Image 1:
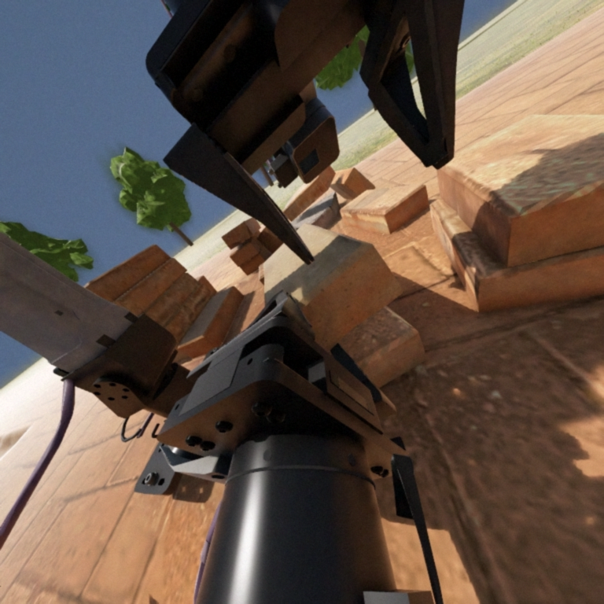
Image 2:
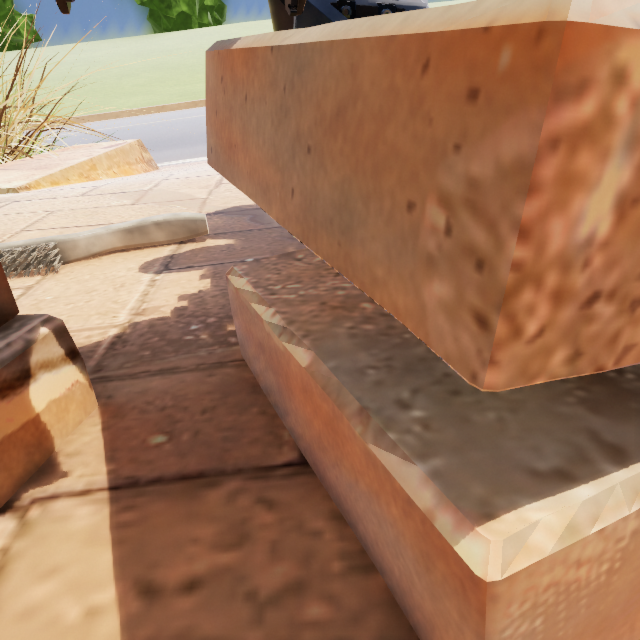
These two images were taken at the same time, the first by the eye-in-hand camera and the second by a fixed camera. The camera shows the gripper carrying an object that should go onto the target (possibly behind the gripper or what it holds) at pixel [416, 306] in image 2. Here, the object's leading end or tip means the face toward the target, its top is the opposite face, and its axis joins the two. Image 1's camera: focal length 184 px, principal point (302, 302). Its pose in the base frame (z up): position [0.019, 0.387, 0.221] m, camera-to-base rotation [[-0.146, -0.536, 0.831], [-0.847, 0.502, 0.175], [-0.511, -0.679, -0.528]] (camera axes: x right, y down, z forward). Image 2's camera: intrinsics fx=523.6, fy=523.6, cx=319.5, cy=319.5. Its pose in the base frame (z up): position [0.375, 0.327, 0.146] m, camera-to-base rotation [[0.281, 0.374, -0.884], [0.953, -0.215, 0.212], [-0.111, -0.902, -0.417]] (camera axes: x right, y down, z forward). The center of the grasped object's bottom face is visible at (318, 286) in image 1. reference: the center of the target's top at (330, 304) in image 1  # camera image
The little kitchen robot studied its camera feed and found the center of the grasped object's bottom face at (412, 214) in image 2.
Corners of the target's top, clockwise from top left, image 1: (289, 292), (332, 263), (414, 329), (326, 384)
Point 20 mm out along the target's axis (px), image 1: (323, 294)
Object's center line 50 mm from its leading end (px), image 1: (291, 257)
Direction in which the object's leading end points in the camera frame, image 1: [0.65, 0.61, 0.45]
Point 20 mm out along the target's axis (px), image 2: (414, 252)
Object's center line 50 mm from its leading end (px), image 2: (435, 44)
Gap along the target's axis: 33.4 mm
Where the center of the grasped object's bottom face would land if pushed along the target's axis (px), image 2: (415, 307)
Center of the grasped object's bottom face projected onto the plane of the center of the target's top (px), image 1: (330, 304)

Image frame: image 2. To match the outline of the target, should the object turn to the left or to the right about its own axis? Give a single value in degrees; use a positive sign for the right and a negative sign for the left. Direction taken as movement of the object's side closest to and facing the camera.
1

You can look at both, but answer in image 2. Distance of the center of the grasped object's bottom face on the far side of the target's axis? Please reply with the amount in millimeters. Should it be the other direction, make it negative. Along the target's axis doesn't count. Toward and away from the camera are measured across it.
-0.8

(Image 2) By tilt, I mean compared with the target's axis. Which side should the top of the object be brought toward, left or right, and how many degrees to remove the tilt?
Left, 10°

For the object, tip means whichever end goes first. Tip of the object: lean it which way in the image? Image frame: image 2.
Right

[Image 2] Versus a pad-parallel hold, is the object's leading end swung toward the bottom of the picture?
Yes

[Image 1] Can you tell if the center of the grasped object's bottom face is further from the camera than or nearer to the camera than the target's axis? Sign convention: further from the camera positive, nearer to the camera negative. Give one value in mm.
0.6

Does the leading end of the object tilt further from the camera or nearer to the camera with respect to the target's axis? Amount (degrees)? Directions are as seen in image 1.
Nearer, 3°

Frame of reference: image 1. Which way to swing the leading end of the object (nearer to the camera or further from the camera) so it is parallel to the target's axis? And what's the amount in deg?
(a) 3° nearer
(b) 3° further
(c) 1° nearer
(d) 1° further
b
